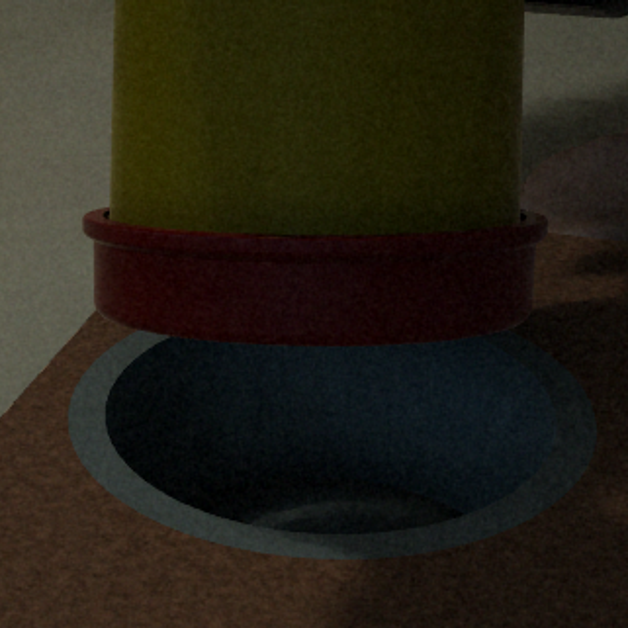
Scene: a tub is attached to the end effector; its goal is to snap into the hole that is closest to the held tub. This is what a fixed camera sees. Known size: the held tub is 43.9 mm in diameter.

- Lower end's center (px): (309, 311)
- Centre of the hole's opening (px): (326, 406)
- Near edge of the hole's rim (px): (324, 534)
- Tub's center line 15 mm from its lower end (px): (312, 155)
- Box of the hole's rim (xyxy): [105, 306, 555, 534]
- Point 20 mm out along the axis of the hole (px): (332, 222)
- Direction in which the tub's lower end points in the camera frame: [0.00, 0.98, 0.22]
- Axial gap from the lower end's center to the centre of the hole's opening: 1.04 cm
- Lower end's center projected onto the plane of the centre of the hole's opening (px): (306, 403)
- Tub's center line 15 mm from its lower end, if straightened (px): (312, 166)

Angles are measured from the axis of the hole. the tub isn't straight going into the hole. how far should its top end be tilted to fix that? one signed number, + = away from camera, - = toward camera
-18°

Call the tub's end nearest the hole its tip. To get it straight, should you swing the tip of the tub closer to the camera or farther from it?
farther

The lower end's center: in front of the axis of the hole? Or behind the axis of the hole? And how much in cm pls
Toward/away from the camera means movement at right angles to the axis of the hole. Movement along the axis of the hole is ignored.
0.03 cm behind

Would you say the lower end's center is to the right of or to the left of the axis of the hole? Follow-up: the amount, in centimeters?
0.20 cm left

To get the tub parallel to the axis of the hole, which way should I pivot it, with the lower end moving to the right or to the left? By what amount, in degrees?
0°
